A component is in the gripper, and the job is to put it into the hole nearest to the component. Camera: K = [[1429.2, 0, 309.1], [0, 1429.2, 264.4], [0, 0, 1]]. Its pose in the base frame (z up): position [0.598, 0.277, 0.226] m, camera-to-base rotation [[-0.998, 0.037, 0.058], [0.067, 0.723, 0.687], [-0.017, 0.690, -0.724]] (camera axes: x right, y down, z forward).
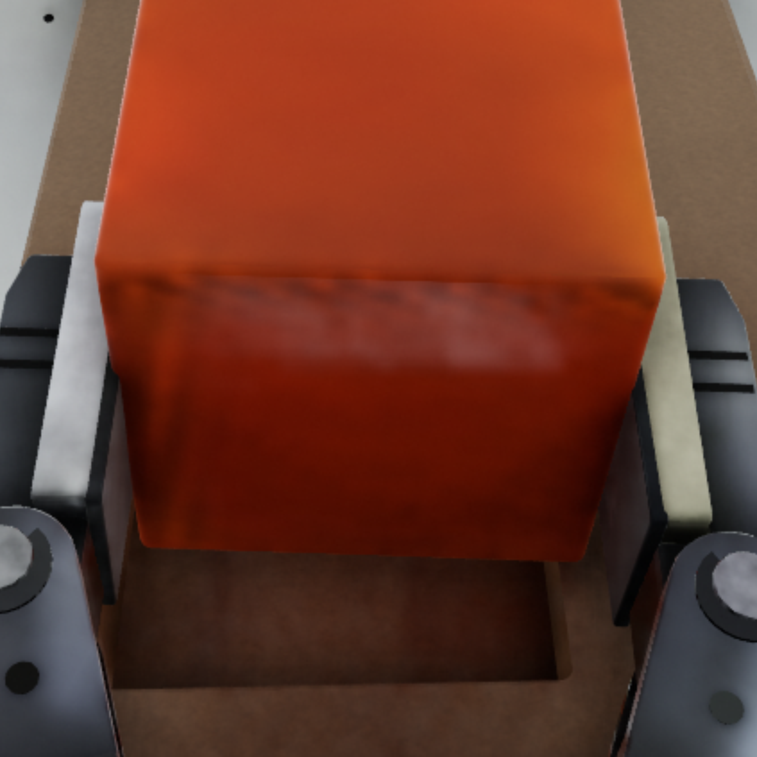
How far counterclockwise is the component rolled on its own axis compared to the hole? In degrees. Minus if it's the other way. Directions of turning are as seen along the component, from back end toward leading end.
-1.3
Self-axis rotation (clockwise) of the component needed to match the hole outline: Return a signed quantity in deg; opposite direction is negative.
-1.3
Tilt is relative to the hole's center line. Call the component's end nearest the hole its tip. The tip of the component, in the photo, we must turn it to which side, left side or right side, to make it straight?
right
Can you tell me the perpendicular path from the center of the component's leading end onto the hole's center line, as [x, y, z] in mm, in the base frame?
[4.9, 0.0, 11.0]
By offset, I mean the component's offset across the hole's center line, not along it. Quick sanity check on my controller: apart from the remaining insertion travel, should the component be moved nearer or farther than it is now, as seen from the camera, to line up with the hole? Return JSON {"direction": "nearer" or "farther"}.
{"direction": "nearer"}
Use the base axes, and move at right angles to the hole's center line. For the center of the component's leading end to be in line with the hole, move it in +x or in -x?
+x
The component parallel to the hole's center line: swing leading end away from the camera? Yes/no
no
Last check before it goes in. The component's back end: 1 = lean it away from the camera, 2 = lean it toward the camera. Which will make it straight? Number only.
1
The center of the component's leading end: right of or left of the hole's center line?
right
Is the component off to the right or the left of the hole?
It's off to the right.
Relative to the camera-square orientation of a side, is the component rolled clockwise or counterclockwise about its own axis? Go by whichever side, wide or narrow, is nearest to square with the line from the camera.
counterclockwise
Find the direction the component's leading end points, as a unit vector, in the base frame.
[0.07, 0.99, -0.09]
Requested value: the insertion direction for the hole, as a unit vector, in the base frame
[0.00, 1.00, 0.00]
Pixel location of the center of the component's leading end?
(363,377)
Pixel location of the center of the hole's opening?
(326,485)
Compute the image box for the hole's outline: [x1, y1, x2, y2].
[81, 318, 573, 690]
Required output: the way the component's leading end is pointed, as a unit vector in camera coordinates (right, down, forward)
[0.00, 0.66, 0.75]
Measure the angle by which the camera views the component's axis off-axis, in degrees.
36.5
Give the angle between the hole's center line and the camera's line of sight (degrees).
37.8
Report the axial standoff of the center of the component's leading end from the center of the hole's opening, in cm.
0.68
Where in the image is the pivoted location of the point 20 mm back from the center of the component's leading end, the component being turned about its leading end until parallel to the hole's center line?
(356,259)
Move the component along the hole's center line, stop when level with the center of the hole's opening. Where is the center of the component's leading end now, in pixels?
(366,414)
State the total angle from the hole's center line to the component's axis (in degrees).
6.8
